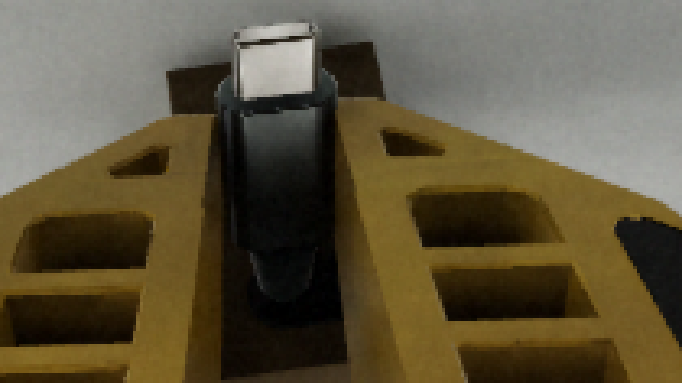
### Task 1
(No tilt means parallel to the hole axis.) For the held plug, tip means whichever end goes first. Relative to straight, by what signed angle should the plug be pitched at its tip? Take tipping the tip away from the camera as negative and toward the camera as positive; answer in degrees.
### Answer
-15.9°

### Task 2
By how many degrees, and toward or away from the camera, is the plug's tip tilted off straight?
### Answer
15.9 degrees, toward the camera.

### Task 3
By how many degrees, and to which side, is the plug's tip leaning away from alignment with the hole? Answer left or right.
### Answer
1.7 degrees, left

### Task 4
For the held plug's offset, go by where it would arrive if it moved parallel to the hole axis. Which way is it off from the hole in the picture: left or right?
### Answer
Left

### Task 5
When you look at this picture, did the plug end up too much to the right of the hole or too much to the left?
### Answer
left

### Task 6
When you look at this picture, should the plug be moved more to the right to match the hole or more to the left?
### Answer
right
